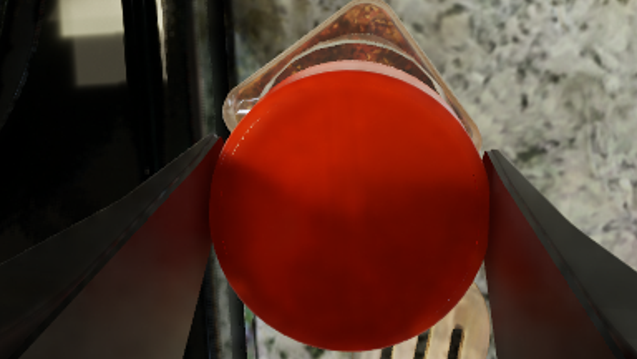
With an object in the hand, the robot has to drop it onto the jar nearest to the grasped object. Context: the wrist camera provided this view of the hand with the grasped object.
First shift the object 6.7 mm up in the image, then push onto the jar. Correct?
Yes. It's already straight, so go ahead.

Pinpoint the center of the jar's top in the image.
(353, 153)

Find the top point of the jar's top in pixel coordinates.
(353, 42)

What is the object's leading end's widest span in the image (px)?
252 px

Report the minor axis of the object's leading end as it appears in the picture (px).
248 px

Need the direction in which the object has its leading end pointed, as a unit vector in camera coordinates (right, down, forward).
[0.03, -0.05, 1.00]

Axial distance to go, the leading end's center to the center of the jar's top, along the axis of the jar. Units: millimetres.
Unclear from nearly end-on: roughly 0 to 7 mm. A side view would settle it.

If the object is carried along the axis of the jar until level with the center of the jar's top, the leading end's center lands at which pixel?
(351, 182)

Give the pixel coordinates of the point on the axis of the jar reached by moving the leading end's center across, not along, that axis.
(353, 157)
